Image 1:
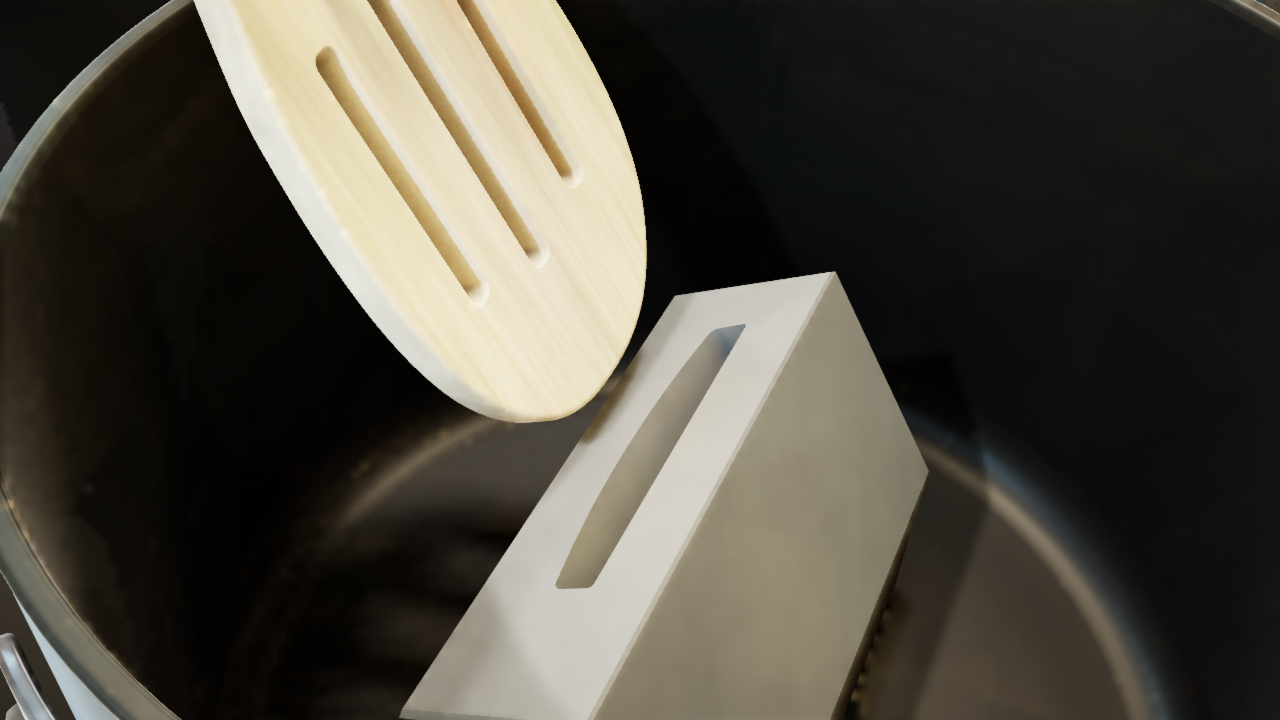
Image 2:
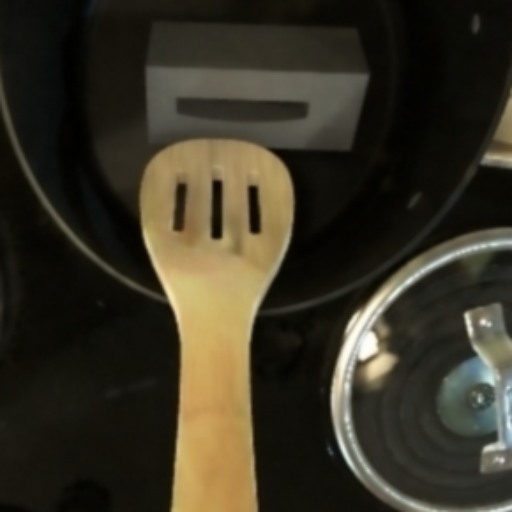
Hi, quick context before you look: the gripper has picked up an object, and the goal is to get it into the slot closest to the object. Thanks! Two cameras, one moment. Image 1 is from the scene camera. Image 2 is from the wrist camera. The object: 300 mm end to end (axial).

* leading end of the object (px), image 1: (600, 375)
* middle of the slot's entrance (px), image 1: (651, 445)
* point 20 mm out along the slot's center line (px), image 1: (586, 336)
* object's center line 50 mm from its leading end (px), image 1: (429, 85)
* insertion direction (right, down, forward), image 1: [0.44, 0.77, 0.46]
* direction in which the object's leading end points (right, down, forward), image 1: [0.43, 0.77, 0.47]
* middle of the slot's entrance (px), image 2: (241, 111)
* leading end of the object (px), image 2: (218, 144)
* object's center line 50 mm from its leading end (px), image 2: (217, 214)
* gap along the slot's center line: 6.6 mm
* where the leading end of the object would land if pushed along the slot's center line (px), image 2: (218, 136)
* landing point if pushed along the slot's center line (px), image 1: (620, 409)
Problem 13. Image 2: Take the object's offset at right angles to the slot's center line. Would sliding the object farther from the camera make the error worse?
Yes
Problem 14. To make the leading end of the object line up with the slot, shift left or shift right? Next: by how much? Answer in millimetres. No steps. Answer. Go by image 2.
right, 10.0 mm
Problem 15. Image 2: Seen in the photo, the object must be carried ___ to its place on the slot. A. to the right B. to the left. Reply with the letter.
A
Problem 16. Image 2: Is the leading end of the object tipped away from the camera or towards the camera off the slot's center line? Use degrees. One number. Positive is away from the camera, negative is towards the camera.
0
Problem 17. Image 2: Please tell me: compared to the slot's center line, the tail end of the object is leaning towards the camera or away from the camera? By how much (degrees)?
0°
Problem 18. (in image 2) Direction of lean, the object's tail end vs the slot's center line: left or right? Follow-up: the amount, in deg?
0°
